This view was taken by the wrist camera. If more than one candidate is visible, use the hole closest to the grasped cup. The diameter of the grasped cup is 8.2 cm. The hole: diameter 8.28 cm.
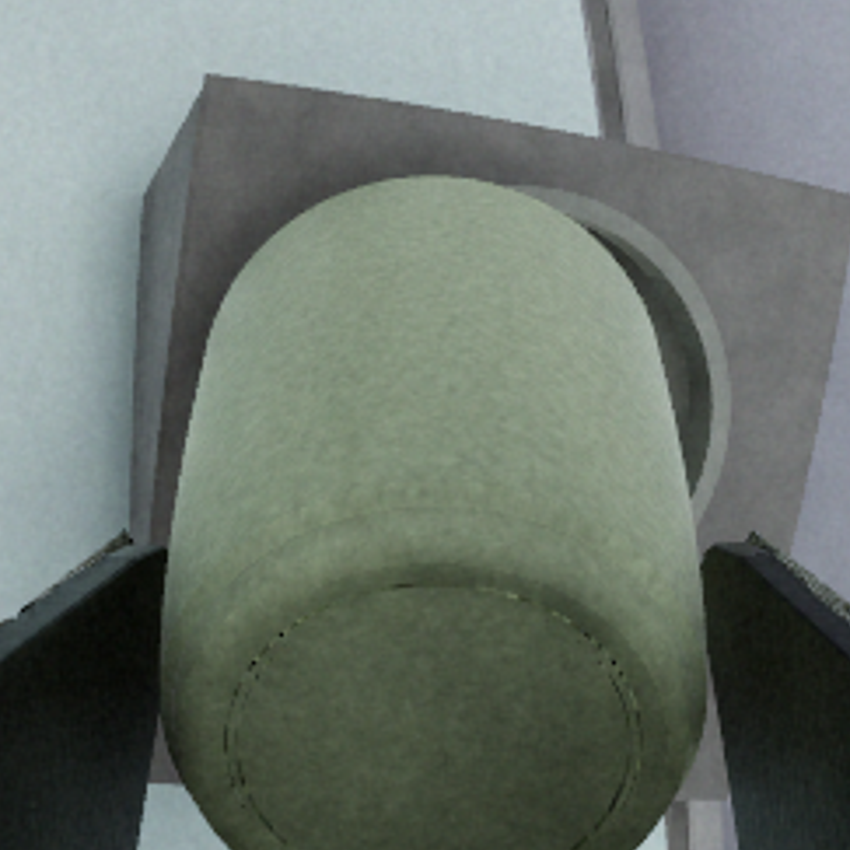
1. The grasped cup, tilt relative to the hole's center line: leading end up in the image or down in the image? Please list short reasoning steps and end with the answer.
Leading end at (432, 405)
50 mm back along its center line: (433, 543)
If it were straight, that would be at (509, 474)
The difference has a component of 69.7 px down in the image
At about 7.11 px/mm, that's 69.7 / 7.11 = 9.8 mm
Its tail end leans asin(9.8 / 50) = 11° that way, so its leading end points up in the image
=> Up

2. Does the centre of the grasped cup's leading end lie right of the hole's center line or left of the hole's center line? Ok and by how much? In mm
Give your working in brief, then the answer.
Leading end at (432, 405), hole at (516, 425)
Gap along the axis ≈ 11.9 mm
Pushed straight in, it lands at (419, 393)
Its miss has a component of 98.2 px left
Scale that way ≈ 5.14 px/mm
Offset = 98.2 / 5.14 = 19.1 mm
=> Left, 19.1 mm

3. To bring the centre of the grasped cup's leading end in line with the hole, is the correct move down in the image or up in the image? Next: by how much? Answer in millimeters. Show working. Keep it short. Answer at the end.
Leading end at (432, 405), hole at (516, 425)
Gap along the axis ≈ 11.9 mm
Pushed straight in, it lands at (419, 393)
Its miss has a component of 35.3 px up in the image
Scale that way ≈ 5.2 px/mm
Offset = 35.3 / 5.2 = 6.8 mm
=> Down, 6.8 mm

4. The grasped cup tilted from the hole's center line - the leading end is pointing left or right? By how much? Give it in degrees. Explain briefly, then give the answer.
Leading end at (432, 405)
50 mm back along its center line: (433, 543)
If it were straight, that would be at (509, 474)
The difference has a component of 71.9 px left
At about 7.19 px/mm, that's 71.9 / 7.19 = 10.0 mm
Its tail end leans asin(10.0 / 50) = 12° that way, so its leading end points right
=> Right, 12°
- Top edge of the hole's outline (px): (520, 207)
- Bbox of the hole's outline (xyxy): [301, 209, 711, 627]
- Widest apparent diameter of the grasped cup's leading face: 459 px
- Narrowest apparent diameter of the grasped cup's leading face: 425 px
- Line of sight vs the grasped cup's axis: 22°
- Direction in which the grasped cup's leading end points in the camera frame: [0.02, -0.42, 0.91]
